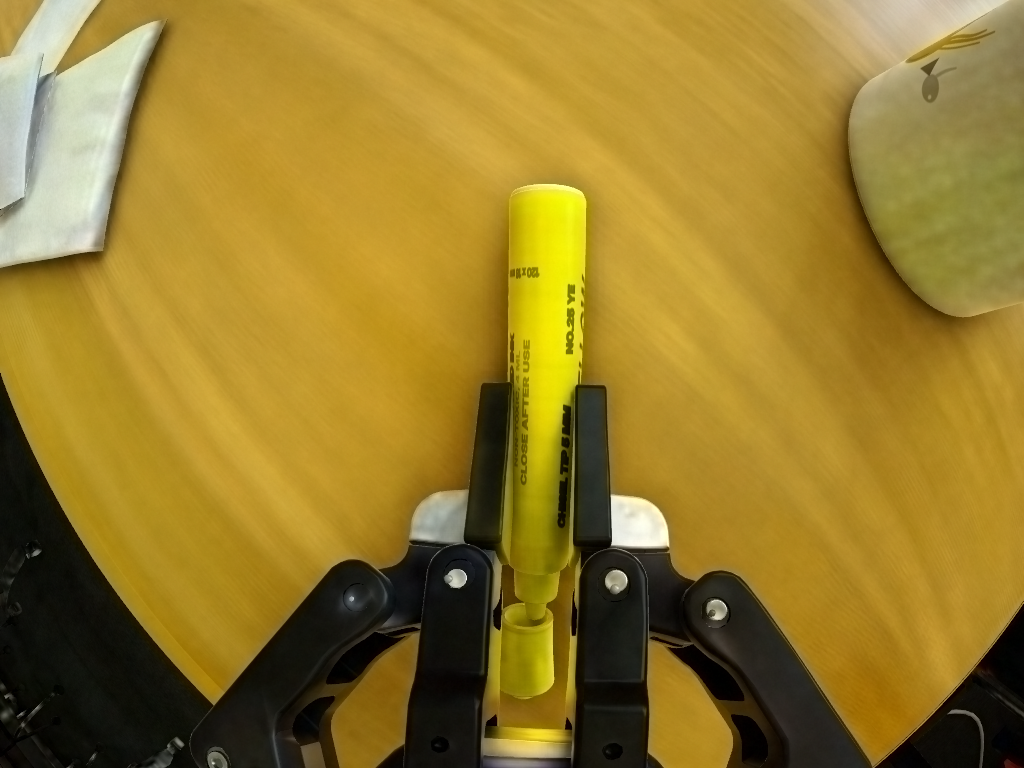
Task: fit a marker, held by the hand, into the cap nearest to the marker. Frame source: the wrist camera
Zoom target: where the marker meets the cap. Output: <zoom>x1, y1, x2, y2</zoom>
<zoom>430, 460, 620, 650</zoom>
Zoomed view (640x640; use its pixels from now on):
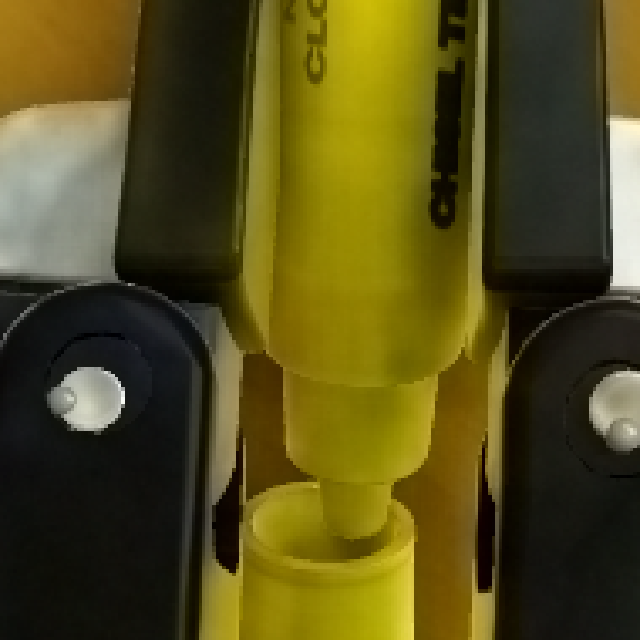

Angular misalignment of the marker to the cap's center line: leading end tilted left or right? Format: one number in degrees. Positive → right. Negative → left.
0

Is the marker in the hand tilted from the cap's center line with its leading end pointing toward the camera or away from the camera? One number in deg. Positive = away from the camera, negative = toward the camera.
3

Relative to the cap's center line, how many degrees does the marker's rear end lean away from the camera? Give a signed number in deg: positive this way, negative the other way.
-3

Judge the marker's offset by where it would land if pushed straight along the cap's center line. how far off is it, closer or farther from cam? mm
closer, 5 mm
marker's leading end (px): (352, 539)
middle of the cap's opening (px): (325, 523)
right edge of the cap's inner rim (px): (399, 525)
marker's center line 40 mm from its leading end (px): (373, 88)
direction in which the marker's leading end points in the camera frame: [-0.02, 0.99, 0.11]
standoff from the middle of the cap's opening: 2 mm
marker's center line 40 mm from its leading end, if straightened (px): (372, 80)
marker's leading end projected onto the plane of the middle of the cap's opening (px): (351, 556)
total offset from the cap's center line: 6 mm
